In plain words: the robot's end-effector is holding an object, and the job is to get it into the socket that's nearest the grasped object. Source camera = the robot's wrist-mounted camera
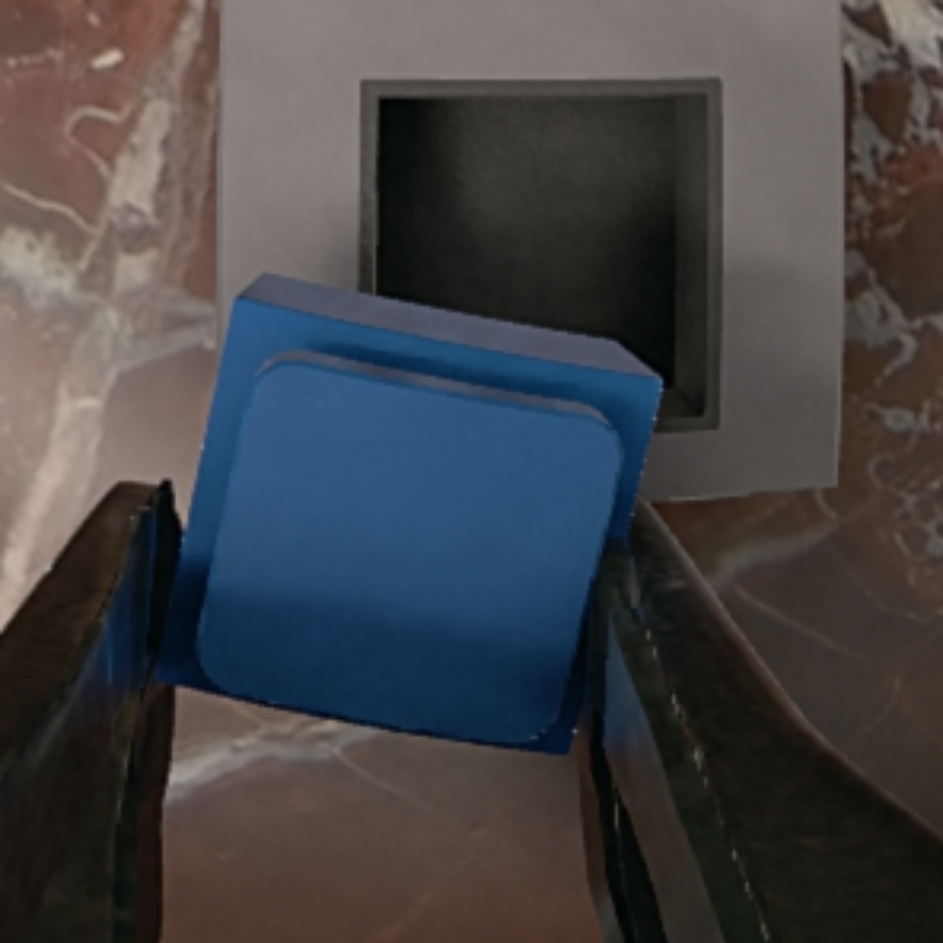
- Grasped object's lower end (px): (402, 478)
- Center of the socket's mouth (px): (543, 262)
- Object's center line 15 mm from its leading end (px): (404, 528)
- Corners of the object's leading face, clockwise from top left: (261, 270), (616, 340), (539, 663), (192, 598)
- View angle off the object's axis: 15°
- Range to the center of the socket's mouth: 12.1 cm

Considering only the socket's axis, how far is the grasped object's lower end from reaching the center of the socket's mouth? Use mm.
Hard to tell from nearly end-on: probably 3 to 16 mm. A side view would settle it.
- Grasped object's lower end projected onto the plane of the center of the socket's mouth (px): (402, 442)
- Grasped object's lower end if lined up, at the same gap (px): (561, 278)

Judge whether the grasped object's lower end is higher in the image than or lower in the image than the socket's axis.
Lower

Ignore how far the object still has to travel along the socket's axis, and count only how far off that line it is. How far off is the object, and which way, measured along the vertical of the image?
18 mm toward the bottom

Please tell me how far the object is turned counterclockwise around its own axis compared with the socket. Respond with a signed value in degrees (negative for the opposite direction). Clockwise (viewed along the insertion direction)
-11

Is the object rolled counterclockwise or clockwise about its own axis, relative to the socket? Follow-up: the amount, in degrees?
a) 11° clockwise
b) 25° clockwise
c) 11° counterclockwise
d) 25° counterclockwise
a

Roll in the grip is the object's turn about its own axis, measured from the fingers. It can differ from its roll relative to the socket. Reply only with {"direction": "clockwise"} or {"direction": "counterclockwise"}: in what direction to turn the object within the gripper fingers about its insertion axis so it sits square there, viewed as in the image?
{"direction": "counterclockwise"}

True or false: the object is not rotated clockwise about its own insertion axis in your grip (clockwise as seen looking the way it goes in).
False

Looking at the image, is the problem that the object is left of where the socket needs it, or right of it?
It's left of it.

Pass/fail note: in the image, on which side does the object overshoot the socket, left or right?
Left

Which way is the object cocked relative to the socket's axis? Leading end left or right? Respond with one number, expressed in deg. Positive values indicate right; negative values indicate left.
0
